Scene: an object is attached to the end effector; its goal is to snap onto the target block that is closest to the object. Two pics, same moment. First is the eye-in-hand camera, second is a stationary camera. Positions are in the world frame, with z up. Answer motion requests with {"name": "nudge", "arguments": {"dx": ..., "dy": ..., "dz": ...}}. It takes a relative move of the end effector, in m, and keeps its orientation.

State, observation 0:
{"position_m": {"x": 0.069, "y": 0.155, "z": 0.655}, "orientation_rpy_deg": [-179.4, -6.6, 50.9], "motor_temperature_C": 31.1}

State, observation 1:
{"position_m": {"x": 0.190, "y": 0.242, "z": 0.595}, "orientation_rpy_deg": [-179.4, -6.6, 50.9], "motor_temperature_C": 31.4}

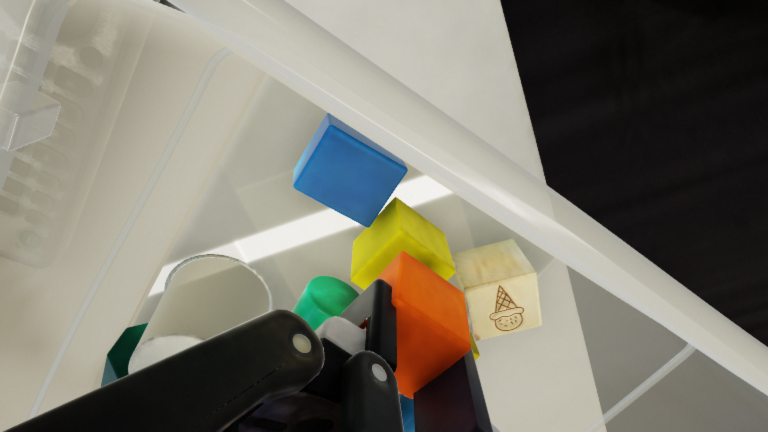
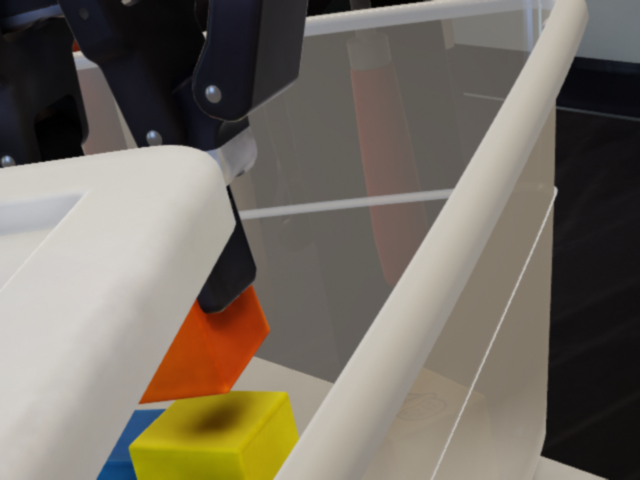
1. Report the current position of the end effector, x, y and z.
{"x": 0.190, "y": 0.242, "z": 0.595}

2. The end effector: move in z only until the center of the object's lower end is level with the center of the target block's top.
{"name": "nudge", "arguments": {"dx": 0.000, "dy": 0.000, "dz": -0.013}}

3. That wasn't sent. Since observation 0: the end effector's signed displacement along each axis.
{"x": 0.121, "y": 0.087, "z": -0.060}
